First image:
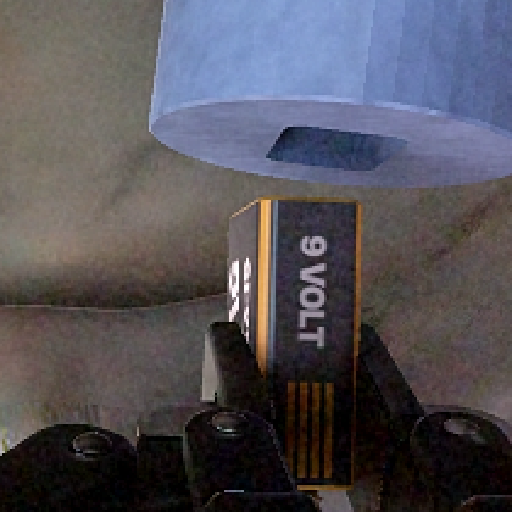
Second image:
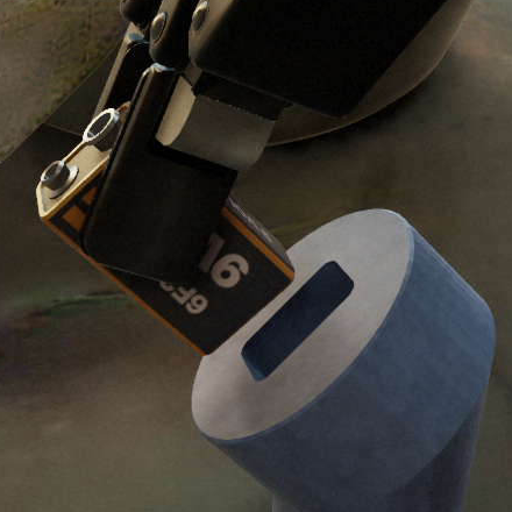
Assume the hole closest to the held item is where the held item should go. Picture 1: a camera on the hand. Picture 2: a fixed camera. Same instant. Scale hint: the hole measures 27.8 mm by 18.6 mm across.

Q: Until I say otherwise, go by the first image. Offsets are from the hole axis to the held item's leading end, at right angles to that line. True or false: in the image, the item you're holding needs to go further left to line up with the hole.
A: False
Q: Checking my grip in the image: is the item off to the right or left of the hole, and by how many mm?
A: Left, 5.2 mm
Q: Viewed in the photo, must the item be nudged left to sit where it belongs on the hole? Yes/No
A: No
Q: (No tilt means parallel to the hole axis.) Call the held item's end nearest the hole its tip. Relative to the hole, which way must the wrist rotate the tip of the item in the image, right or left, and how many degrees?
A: Right, 6 degrees
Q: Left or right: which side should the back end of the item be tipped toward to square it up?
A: Left
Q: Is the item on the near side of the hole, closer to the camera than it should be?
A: No
